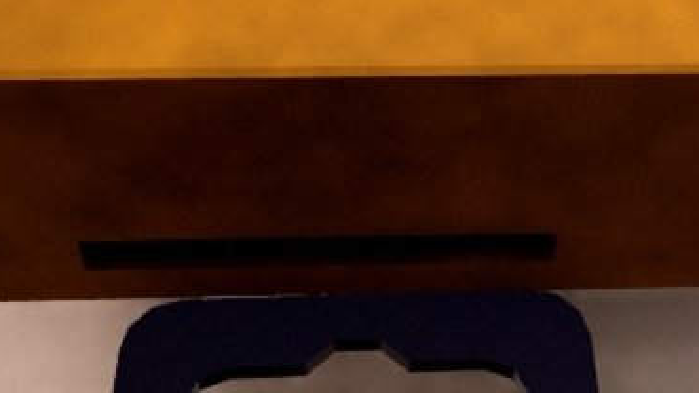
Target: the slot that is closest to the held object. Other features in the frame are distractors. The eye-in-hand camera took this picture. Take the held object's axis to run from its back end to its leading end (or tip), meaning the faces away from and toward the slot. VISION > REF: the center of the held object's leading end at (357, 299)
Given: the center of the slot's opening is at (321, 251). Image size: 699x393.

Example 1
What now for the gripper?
Move the held object 3.3 mm to the left. Then guide it straight in.
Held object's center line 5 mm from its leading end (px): (357, 348)
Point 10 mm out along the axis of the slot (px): (319, 347)
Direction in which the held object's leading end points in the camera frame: [-0.06, -0.69, 0.72]
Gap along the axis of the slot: 5.4 mm
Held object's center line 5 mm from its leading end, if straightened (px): (357, 349)
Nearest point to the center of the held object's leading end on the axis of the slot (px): (320, 302)
